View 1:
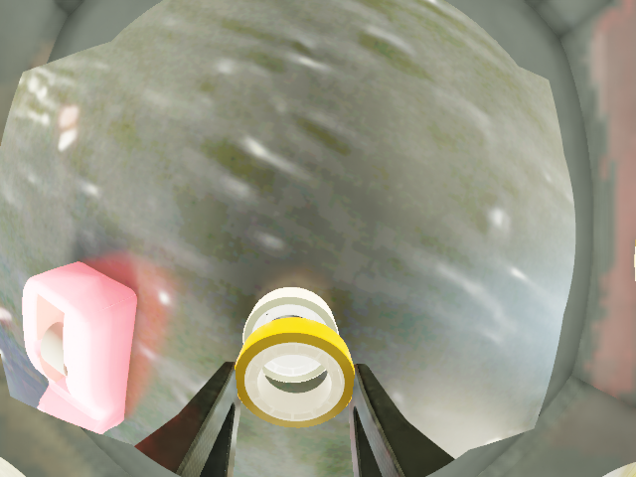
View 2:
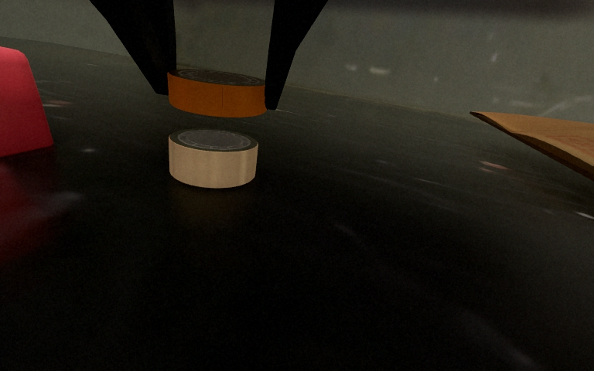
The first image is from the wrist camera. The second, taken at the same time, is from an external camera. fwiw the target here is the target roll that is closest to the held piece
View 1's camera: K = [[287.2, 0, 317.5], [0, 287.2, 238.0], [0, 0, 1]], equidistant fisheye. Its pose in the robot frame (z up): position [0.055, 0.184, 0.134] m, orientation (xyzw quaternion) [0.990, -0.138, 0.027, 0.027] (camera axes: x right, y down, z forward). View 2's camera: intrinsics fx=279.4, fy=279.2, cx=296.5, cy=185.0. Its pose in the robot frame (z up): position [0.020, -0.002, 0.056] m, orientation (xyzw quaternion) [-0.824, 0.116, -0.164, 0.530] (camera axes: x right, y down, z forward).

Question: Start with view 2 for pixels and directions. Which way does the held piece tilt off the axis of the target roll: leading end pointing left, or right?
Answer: Right
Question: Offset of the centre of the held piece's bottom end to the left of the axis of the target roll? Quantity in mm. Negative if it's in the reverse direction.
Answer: -1.5
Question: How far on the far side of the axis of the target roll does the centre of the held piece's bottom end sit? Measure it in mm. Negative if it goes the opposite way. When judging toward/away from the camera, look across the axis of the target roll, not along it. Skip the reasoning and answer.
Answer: -3.6
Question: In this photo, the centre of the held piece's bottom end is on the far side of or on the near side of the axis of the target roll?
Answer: Near side
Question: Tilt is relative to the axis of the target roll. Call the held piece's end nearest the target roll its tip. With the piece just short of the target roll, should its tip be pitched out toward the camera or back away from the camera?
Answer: Out toward the camera
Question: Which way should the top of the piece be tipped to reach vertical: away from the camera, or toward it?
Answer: away
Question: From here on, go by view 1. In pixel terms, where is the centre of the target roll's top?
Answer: (290, 342)
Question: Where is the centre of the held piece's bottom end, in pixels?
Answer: (295, 367)
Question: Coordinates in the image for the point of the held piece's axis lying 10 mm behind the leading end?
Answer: (294, 382)
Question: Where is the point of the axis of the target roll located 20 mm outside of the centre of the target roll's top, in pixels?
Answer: (289, 363)
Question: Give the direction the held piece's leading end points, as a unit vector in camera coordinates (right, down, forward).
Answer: [-0.04, -0.11, 0.99]
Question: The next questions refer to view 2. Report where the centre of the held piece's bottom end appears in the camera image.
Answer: (220, 105)
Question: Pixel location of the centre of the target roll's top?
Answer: (215, 138)
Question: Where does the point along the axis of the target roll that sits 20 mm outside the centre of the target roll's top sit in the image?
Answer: (216, 97)
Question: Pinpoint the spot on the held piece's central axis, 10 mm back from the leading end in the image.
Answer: (220, 82)
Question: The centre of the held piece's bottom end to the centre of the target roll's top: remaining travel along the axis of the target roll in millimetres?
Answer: 17.1 mm
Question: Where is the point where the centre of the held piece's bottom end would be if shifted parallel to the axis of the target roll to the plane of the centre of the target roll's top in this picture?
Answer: (218, 141)
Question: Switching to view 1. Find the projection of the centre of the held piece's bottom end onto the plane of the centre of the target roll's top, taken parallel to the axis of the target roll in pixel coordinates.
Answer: (295, 349)
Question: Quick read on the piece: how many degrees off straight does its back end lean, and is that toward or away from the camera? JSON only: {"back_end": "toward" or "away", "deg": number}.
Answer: {"back_end": "away", "deg": 4}
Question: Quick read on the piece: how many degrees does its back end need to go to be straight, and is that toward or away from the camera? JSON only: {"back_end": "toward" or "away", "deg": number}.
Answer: {"back_end": "toward", "deg": 4}
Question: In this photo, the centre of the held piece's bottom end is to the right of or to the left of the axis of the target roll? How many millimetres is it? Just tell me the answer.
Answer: 2.3 mm right
